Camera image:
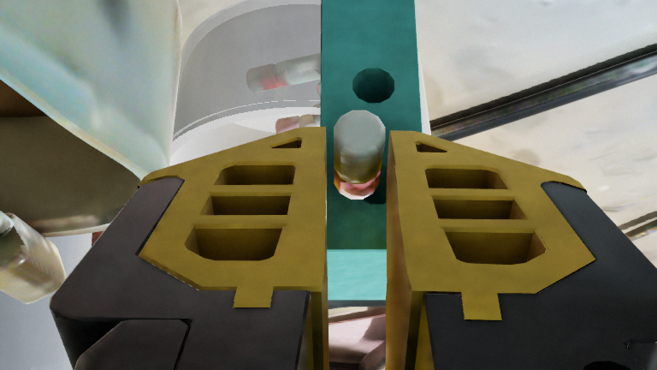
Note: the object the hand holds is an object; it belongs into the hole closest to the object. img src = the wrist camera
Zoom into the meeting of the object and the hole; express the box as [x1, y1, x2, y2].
[230, 60, 470, 300]
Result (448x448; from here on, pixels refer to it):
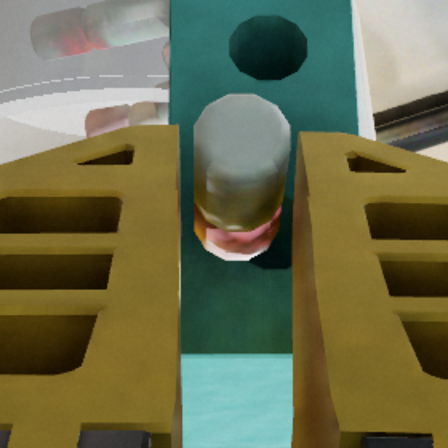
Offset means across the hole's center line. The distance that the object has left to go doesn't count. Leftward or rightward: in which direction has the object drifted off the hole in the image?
Leftward
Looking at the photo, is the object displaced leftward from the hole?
Yes
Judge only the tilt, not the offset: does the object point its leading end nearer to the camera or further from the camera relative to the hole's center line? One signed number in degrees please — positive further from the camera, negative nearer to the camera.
6.6
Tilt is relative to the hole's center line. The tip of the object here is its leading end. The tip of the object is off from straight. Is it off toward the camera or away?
away
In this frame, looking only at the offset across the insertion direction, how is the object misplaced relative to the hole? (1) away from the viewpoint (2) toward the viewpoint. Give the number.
2
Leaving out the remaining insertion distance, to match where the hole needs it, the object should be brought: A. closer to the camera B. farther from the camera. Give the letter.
B
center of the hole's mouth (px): [273, 231]
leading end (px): [236, 224]
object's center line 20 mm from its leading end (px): [241, 144]
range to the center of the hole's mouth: 15.6 cm
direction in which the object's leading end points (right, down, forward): [0.01, 0.33, 0.94]
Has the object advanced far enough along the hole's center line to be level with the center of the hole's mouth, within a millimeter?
no
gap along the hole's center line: 10 mm
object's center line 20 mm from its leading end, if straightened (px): [241, 120]
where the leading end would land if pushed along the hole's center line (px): [233, 267]
